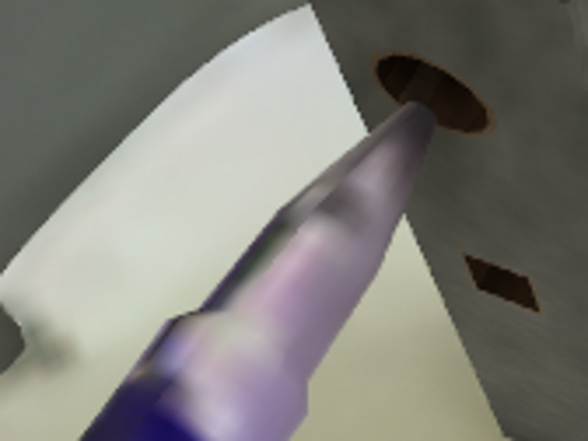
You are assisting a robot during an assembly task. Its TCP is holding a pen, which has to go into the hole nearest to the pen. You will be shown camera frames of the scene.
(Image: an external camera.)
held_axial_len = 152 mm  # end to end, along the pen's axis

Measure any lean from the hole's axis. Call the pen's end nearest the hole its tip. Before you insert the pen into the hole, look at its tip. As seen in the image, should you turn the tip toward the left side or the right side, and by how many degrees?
The left side, 3 degrees
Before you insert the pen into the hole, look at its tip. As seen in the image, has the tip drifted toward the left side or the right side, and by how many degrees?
The right side, 3 degrees
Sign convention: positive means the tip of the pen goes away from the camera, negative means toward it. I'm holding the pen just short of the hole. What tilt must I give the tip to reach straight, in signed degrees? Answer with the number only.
-6
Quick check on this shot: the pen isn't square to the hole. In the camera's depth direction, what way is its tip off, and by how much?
Away from the camera, 6°
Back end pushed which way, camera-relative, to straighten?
Away from the camera.
